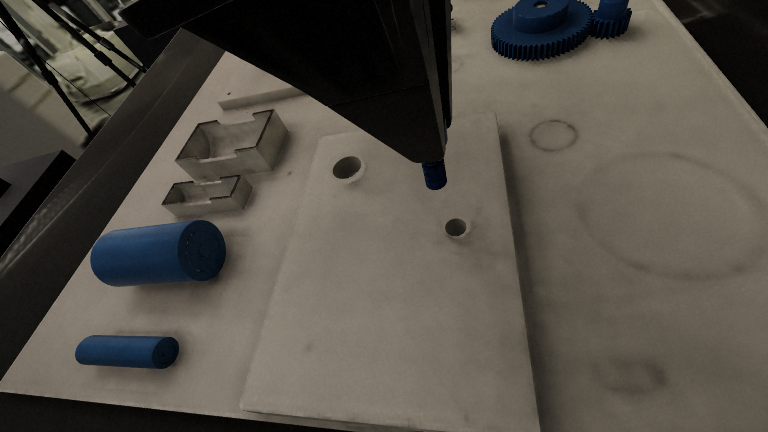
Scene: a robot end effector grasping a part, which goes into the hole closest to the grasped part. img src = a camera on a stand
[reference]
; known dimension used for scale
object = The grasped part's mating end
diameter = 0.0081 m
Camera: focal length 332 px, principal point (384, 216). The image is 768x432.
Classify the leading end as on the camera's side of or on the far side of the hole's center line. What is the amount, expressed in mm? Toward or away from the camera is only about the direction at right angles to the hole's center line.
Far side, 4.9 mm
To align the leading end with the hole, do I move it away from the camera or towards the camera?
Towards
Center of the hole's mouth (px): (455, 227)
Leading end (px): (436, 182)
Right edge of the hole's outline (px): (466, 225)
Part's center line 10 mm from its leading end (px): (433, 163)
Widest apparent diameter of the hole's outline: 21 px
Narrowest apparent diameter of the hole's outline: 17 px
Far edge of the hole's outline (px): (453, 218)
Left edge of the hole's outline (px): (445, 229)
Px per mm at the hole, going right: 2.3
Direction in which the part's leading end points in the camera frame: [0.25, 0.62, 0.75]
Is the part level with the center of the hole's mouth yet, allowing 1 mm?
No
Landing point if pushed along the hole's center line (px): (444, 219)
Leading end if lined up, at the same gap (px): (448, 190)
